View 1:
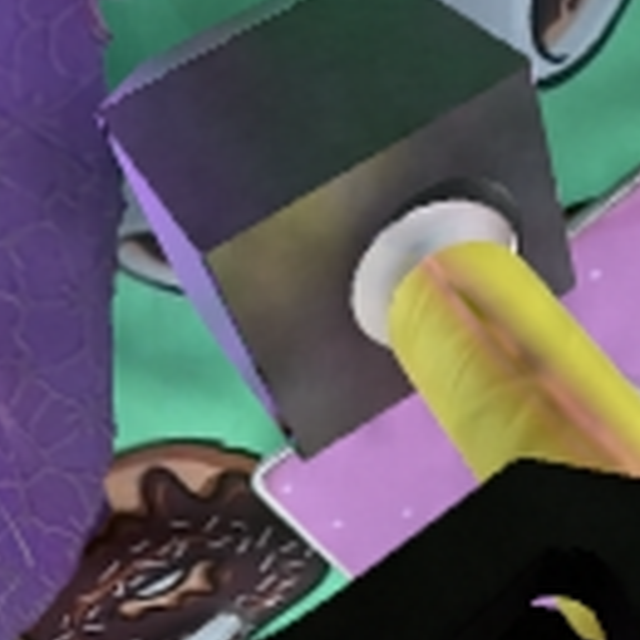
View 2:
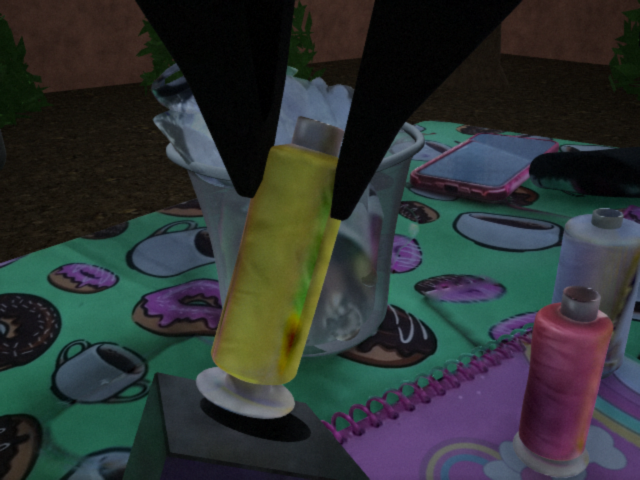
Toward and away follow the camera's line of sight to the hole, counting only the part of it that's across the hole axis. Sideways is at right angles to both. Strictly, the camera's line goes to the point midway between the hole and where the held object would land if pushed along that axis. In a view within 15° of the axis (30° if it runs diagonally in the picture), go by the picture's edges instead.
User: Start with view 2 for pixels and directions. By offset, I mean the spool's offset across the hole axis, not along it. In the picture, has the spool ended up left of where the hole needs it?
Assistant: Yes
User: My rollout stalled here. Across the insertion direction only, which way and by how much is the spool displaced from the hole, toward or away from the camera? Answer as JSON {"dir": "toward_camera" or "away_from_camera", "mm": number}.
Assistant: {"dir": "toward_camera", "mm": 4.9}
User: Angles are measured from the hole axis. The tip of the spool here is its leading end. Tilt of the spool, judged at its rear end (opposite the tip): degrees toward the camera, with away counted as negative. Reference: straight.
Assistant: 8°
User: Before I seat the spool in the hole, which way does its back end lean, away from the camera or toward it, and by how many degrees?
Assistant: Toward the camera, by 8 degrees.
